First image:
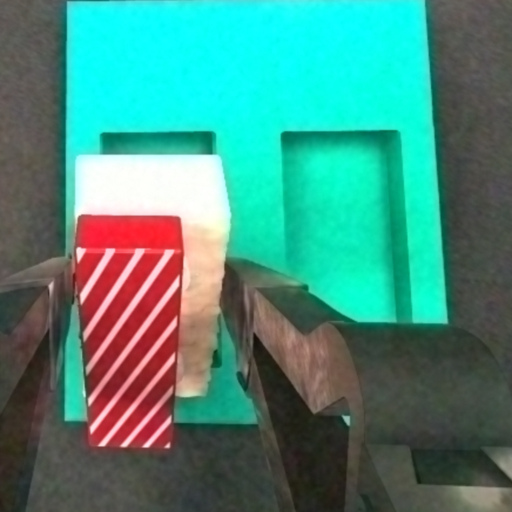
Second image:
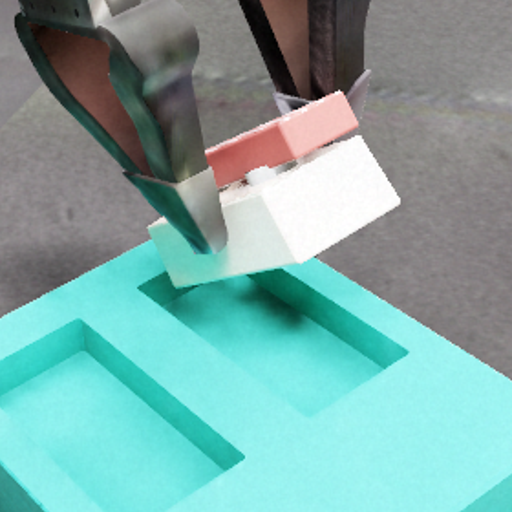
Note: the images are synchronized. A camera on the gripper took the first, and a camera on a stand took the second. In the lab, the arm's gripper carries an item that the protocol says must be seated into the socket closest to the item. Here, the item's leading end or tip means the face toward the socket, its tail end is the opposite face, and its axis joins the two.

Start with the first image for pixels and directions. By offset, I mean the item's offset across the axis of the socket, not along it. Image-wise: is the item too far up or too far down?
Too far up
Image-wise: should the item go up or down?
Down
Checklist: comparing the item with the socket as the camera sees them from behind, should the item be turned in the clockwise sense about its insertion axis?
No
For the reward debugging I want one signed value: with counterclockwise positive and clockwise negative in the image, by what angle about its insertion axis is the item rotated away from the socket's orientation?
-2°
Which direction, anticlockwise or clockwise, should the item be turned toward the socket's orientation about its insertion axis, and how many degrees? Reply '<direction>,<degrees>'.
anticlockwise,2
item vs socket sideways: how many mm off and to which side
4.1 mm, left
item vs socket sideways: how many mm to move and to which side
4.1 mm, right
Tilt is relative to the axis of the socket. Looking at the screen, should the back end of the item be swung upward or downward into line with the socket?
upward
